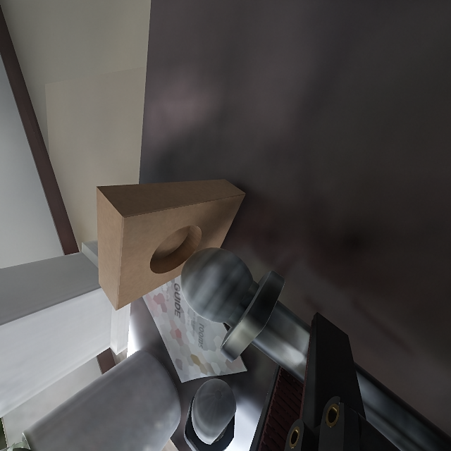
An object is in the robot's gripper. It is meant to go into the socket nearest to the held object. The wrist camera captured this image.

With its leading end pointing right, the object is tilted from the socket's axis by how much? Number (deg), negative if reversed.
-7
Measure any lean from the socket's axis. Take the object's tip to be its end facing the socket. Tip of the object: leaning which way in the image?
Left
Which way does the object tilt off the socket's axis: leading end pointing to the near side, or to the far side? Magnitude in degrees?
Near side, 7 degrees
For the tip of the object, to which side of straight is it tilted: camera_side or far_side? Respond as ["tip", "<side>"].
["tip", "camera_side"]
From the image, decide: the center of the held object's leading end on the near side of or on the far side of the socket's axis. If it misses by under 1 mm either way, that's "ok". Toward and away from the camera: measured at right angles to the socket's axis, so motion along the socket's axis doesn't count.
Far side
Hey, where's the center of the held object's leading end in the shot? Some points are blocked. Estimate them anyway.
(188, 260)
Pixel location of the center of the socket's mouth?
(178, 250)
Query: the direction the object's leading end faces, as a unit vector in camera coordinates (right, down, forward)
[-0.80, -0.55, 0.25]
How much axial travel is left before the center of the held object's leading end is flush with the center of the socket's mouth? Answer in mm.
9 mm
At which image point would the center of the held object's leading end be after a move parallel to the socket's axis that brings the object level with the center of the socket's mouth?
(182, 253)
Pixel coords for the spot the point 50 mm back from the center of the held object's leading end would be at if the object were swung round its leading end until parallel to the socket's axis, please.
(231, 304)
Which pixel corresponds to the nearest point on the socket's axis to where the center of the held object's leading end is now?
(185, 257)
